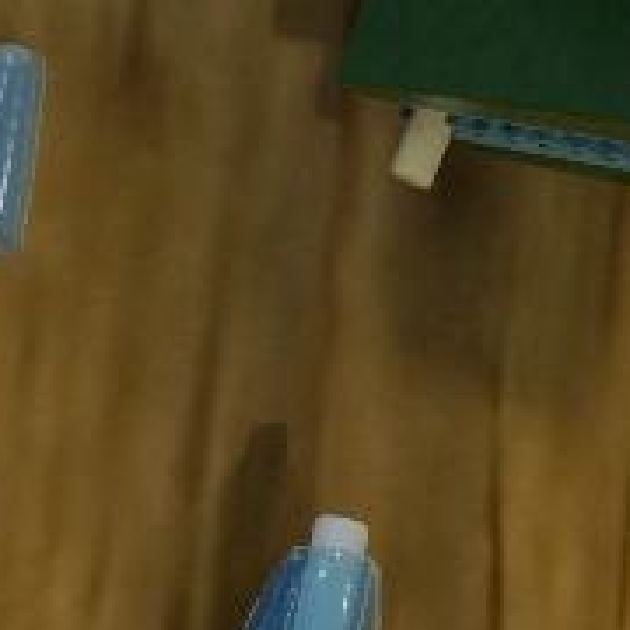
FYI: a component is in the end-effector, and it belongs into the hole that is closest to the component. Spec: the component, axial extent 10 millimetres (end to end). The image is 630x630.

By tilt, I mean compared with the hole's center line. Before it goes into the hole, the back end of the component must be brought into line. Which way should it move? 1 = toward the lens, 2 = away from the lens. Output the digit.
2
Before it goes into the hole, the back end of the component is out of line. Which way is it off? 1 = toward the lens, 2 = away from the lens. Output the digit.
1
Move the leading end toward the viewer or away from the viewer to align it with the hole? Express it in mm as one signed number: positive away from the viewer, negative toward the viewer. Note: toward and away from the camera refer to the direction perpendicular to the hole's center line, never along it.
-1.2
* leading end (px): (408, 180)
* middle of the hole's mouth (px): (341, 524)
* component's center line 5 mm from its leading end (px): (432, 123)
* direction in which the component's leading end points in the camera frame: [-0.38, 0.93, 0.03]
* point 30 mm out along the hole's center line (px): (409, 171)
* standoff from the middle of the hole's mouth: 29.7 mm
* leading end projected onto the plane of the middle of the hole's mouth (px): (342, 528)
